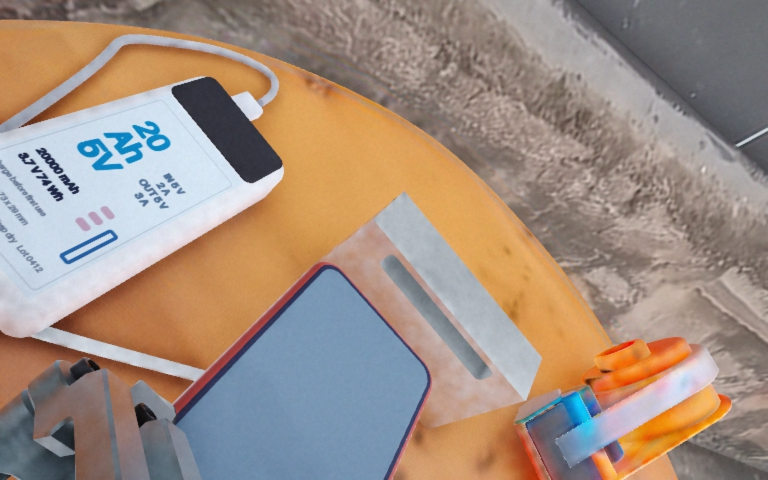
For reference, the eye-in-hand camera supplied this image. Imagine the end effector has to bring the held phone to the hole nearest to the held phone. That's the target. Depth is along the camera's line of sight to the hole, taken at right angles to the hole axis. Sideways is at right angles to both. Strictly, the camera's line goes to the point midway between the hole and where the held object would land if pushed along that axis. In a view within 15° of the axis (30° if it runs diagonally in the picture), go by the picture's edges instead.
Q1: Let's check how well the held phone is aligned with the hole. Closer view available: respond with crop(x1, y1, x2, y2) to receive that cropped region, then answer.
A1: crop(140, 110, 510, 480)
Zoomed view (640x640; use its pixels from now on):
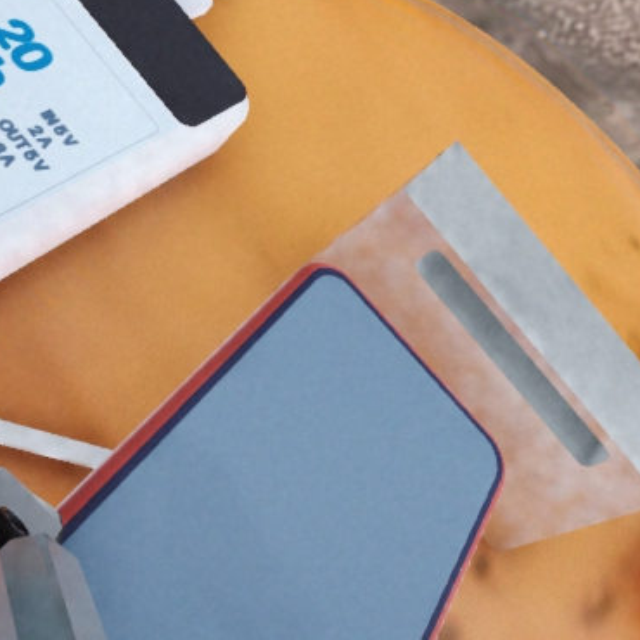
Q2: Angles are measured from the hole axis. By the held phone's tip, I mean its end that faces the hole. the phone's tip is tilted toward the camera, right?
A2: no
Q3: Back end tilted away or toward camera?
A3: toward
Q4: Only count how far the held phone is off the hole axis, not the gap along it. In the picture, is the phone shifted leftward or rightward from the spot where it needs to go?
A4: It's shifted leftward.
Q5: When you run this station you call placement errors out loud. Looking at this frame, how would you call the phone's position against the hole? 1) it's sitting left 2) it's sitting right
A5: 1
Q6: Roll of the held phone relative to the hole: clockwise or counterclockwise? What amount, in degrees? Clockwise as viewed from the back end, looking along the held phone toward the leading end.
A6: 0°
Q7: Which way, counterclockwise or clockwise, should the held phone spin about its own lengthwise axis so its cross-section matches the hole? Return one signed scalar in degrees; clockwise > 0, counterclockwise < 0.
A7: 0
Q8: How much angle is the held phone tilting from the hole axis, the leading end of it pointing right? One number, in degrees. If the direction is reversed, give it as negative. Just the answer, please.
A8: -4
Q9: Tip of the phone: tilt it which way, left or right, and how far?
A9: 4° to the right
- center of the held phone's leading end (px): (411, 362)
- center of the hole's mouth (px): (512, 360)
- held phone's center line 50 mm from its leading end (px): (324, 490)
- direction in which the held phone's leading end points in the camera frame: [0.38, -0.44, 0.81]
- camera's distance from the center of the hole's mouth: 25.7 cm
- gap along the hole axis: 23.8 mm
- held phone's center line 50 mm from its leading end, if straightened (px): (304, 491)
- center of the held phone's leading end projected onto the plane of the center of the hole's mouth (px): (451, 313)
